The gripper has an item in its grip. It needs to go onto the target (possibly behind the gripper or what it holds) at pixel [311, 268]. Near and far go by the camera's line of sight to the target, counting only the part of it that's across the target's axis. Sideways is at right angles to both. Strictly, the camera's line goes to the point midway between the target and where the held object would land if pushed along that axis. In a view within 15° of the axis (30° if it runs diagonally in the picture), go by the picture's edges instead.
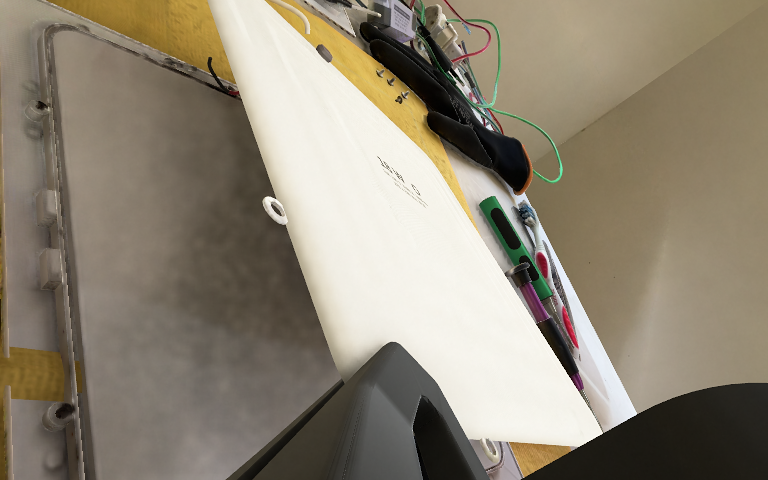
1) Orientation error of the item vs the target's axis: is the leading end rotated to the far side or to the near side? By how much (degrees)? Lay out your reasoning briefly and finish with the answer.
Leading end at [414, 214]
10 mm back along its center line: [433, 199]
If it were straight, that would be at [432, 200]
The difference has a component of 1.9 px to the far side
At about 0.91 px/mm, that's 1.9 / 0.91 = 2.1 mm
Its rear end leans asin(2.1 / 10) = 12° that way, so its leading end points to the near side
Answer: Near side, 12°
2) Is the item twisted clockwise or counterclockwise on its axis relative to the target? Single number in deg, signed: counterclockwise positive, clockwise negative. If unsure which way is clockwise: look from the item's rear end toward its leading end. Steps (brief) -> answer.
Across its leading end, its midline runs from [335, 72] to [552, 462]
Matched to the target, that would run from [320, 58] to [562, 460]
So it's rolled about 7° clockwise
Answer: -7
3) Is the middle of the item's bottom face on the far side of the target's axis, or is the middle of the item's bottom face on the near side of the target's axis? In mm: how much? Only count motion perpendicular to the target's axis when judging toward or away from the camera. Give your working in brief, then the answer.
Leading end at [414, 214], target at [311, 268]
Gap along the axis ≈ 45.8 mm
Pushed straight on, it lands at [339, 269]
Its miss has a component of 22.2 px to the far side
Scale that way ≈ 1.33 px/mm
Offset = 22.2 / 1.33 = 16.7 mm
Answer: Far side, 16.7 mm
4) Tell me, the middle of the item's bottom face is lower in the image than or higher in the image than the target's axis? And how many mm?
Lower, 7.6 mm
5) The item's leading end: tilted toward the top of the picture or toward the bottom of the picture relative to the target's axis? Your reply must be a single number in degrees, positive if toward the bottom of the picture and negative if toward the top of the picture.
1
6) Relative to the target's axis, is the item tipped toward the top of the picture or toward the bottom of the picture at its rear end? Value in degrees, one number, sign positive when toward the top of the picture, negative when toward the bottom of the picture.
1
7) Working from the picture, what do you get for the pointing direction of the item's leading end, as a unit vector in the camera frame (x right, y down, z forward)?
[-0.76, 0.59, 0.28]
